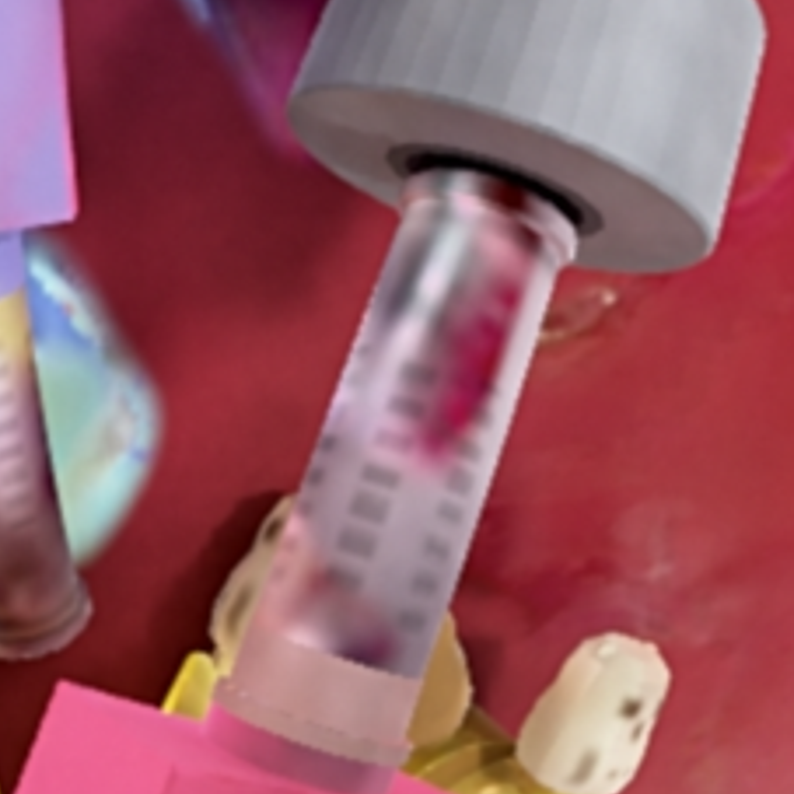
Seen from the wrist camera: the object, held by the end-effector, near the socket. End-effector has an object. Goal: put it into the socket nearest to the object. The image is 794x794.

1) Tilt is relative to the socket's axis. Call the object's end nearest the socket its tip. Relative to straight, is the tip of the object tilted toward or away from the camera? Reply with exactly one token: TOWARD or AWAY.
AWAY
